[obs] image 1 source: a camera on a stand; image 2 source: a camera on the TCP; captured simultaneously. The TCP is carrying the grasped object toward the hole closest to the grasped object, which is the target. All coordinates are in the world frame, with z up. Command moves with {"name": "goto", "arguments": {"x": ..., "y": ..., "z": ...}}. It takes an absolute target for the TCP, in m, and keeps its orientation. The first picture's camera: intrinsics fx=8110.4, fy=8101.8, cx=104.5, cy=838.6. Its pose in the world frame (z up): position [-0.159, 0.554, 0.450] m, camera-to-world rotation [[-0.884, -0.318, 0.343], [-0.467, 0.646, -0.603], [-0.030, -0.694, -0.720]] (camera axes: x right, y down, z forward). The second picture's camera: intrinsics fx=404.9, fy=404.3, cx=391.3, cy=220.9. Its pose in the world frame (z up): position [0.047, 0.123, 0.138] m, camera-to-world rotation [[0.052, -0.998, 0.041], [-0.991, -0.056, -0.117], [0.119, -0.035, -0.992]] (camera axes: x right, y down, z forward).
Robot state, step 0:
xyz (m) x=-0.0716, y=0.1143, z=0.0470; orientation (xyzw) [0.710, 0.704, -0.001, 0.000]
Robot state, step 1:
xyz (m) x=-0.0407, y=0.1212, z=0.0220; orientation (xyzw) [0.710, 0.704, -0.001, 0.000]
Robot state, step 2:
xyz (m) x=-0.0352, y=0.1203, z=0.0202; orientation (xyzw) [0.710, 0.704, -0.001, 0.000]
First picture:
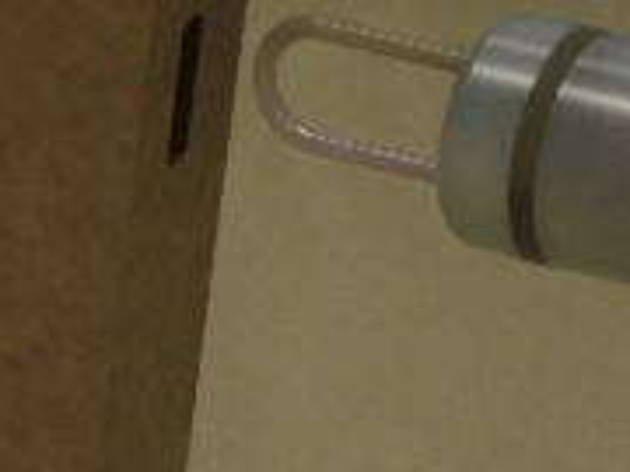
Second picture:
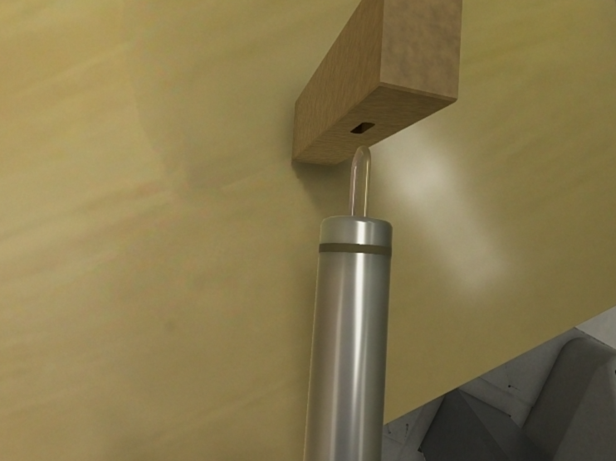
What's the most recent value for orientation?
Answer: [0.710, 0.704, -0.001, 0.000]
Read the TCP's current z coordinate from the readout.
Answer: 0.0202
